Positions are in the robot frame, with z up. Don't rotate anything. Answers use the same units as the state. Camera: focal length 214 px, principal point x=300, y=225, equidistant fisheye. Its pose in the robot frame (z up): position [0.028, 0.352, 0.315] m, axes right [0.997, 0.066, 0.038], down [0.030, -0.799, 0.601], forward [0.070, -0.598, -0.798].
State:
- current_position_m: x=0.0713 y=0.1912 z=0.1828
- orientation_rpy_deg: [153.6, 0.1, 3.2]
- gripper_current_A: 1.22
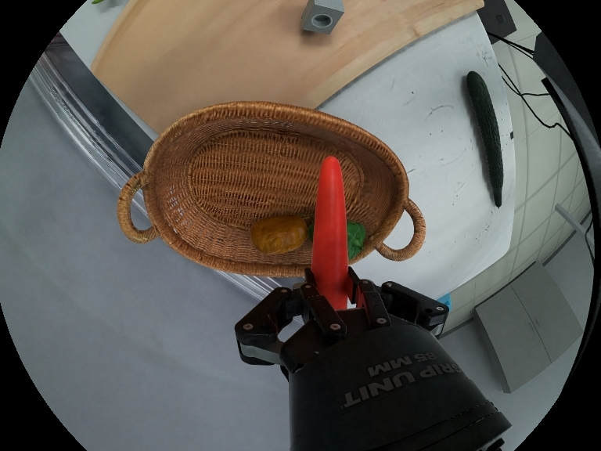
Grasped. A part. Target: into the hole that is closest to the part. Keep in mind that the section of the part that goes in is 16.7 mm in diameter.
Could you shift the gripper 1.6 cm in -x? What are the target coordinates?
x=0.0553 y=0.1912 z=0.1828
